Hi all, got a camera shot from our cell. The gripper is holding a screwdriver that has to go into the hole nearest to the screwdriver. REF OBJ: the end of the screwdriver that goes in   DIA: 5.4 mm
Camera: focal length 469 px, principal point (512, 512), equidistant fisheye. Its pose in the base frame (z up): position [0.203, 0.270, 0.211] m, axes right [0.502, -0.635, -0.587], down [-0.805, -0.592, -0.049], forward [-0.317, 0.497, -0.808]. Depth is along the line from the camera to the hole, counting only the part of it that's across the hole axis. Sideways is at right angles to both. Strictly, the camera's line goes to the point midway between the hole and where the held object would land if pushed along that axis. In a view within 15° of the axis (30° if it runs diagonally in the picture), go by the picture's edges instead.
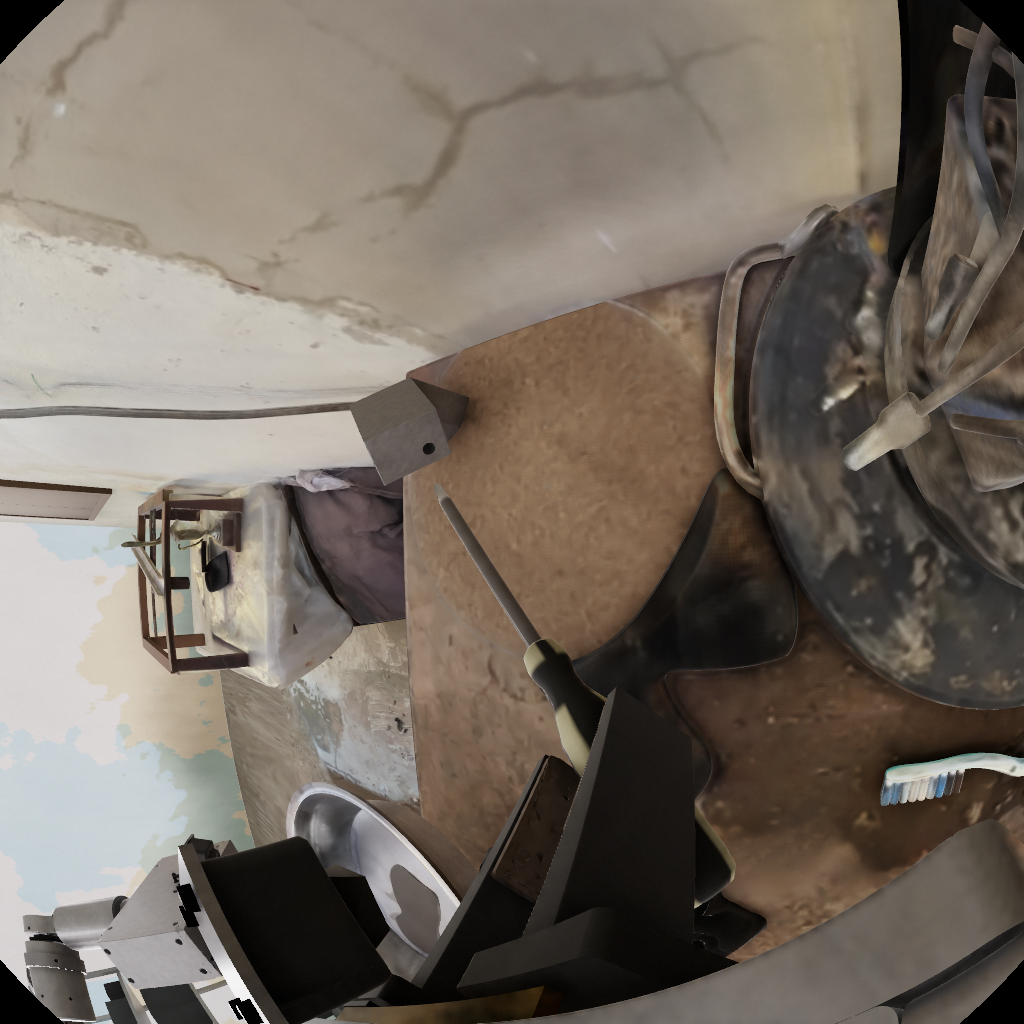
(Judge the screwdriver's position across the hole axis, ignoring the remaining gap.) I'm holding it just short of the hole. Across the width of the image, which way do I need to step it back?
To the right.

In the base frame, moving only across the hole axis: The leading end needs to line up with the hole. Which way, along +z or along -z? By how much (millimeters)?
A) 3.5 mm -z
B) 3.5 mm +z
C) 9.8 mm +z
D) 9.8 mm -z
A

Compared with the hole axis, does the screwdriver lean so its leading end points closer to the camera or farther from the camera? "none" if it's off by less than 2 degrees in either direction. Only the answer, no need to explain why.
Closer

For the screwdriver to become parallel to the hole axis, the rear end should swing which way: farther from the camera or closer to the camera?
Closer

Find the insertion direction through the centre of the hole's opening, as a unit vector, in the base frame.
[0.00, 0.96, -0.28]
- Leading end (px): (435, 484)
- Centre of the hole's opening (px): (429, 448)
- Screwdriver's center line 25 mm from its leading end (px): (456, 518)
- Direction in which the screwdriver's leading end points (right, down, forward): [-0.45, -0.59, 0.67]
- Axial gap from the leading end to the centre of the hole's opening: 27.0 mm
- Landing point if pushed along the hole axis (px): (417, 456)
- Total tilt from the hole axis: 3 degrees
